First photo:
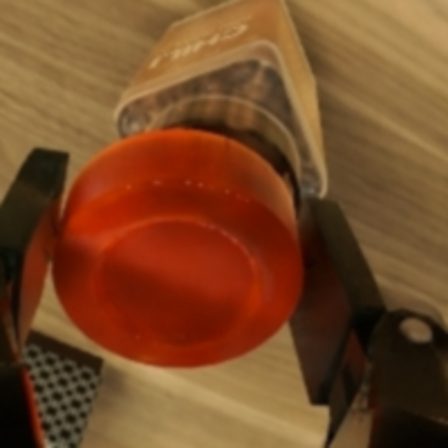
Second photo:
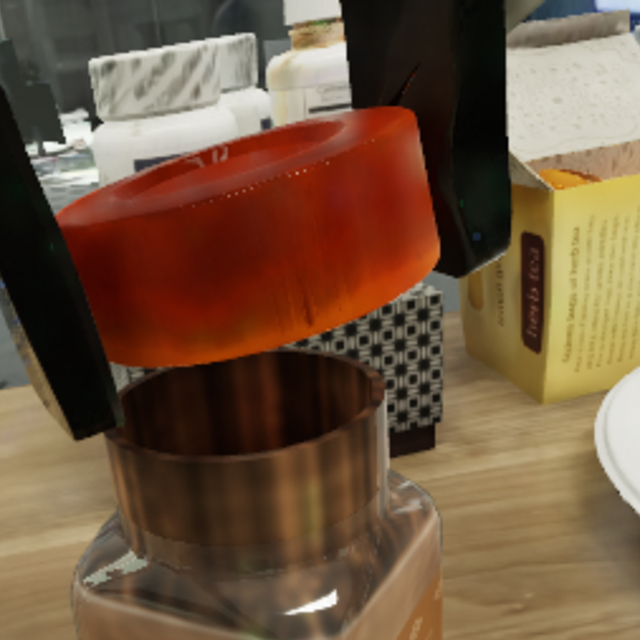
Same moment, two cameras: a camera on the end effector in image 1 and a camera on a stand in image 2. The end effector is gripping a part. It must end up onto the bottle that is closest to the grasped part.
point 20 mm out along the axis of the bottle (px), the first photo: (198, 254)
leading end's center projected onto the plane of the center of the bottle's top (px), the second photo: (268, 385)
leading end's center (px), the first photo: (179, 231)
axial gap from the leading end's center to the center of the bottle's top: 12.6 mm
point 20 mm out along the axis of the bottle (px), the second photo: (221, 241)
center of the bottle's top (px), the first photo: (210, 201)
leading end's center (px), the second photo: (258, 292)
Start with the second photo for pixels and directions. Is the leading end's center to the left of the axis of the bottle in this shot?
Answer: no
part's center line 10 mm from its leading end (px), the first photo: (177, 264)
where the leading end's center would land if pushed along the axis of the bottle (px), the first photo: (188, 199)
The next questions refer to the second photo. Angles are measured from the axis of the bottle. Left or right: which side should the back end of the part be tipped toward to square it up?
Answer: Right
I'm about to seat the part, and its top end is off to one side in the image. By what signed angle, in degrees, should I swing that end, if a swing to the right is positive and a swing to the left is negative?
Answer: 8°
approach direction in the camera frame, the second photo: [0.14, 0.87, 0.46]
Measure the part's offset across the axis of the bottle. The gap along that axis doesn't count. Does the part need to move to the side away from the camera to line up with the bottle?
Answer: No
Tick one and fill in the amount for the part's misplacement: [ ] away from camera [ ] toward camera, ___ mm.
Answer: Away from camera, 2.7 mm
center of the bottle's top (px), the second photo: (239, 396)
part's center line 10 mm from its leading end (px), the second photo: (238, 213)
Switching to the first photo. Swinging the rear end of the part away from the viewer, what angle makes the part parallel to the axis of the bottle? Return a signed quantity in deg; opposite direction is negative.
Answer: -3
